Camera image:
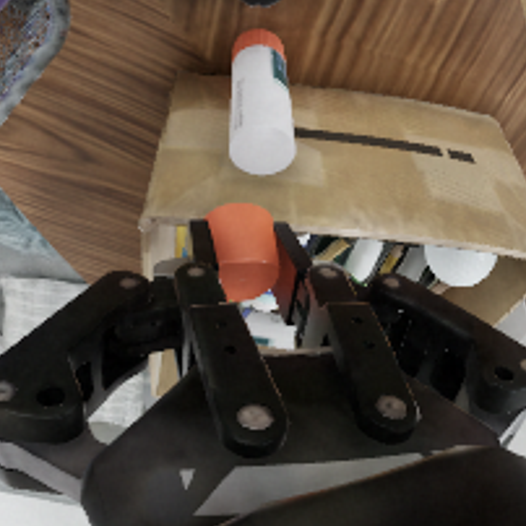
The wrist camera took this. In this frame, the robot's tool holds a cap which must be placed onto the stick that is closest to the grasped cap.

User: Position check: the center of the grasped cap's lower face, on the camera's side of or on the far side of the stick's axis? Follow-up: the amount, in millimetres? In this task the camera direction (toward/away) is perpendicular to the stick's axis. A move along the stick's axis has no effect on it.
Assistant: 13.3 mm to the far side
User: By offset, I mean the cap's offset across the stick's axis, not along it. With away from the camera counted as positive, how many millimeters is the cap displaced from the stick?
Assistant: 13.3 mm
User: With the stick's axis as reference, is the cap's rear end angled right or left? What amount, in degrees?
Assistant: 6.0 degrees right
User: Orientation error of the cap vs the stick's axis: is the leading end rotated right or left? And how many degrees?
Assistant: 6.0 degrees left
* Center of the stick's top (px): [262, 151]
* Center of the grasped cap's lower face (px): [237, 227]
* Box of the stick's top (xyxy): [228, 125, 295, 175]
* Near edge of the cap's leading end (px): [236, 202]
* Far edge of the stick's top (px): [261, 175]
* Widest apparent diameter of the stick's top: 66 px
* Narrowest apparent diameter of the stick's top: 49 px
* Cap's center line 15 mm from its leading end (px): [240, 260]
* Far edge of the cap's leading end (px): [237, 249]
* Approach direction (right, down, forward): [0.13, -0.77, 0.63]
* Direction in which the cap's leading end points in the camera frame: [0.03, -0.76, 0.65]
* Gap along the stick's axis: 27.6 mm
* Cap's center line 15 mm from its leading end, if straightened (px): [235, 260]
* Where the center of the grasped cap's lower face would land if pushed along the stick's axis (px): [239, 175]
